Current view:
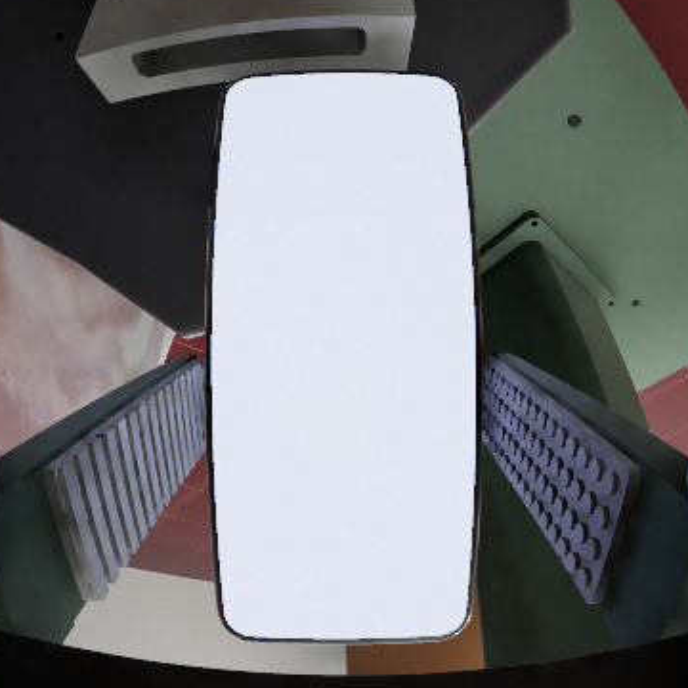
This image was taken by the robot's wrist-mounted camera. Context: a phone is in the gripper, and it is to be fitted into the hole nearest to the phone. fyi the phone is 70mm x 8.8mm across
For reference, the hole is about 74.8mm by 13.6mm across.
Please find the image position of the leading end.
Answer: [340, 74]
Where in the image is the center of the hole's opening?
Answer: [245, 48]
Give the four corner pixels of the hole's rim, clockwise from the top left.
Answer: [127, 55], [366, 27], [365, 55], [142, 79]
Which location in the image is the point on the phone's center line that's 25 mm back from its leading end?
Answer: [341, 140]
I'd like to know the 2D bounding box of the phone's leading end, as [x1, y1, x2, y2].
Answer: [239, 66, 442, 86]
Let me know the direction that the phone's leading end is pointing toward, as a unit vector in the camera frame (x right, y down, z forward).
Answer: [-0.01, -1.00, -0.07]
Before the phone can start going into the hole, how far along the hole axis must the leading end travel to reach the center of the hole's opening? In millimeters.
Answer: 14.8 mm
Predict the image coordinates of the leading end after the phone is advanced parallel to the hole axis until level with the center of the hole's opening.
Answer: [340, 42]
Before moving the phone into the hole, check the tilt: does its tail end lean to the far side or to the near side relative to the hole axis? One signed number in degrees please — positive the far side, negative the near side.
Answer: 3
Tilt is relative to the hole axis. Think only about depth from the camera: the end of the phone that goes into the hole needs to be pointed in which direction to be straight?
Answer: Away from the camera
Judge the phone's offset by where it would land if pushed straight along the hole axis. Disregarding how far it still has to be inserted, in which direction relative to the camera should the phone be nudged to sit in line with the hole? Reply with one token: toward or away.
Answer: away
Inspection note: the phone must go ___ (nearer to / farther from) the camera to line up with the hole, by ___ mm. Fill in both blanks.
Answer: Farther from, 3.7 mm
